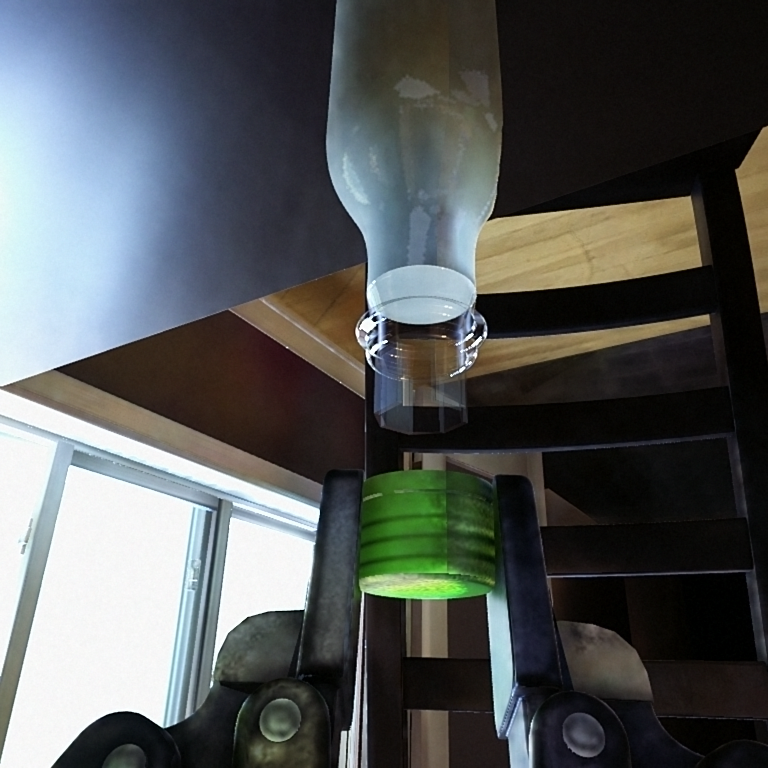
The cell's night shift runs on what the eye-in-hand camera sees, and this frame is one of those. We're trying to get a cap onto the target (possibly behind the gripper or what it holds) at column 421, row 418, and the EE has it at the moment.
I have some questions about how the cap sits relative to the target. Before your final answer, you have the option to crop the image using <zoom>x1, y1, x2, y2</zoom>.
<zoom>250, 270, 690, 710</zoom>
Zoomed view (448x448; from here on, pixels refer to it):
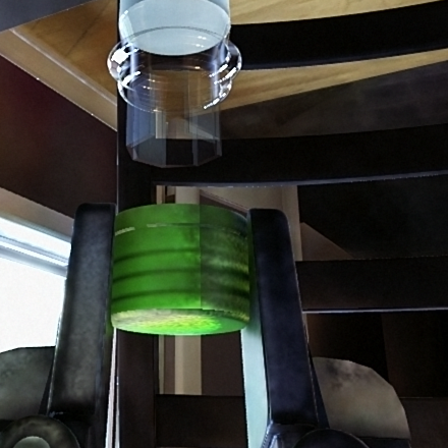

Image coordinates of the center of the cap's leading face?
[178, 225]

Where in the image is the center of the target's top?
[174, 151]

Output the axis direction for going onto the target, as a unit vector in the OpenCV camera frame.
[0.02, -0.91, 0.42]

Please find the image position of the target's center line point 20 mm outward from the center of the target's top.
[175, 245]

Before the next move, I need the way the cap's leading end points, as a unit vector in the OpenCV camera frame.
[0.02, -0.90, 0.43]

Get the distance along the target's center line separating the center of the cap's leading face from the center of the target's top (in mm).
19.0 mm

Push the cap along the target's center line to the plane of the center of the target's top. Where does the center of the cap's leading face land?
[177, 129]

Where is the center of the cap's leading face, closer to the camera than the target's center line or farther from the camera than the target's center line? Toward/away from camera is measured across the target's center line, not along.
closer

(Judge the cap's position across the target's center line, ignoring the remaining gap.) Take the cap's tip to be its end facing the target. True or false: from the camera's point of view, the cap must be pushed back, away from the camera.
True

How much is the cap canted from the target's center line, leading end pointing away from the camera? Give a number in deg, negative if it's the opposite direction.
+1

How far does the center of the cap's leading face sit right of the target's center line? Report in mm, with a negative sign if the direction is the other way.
+0.6
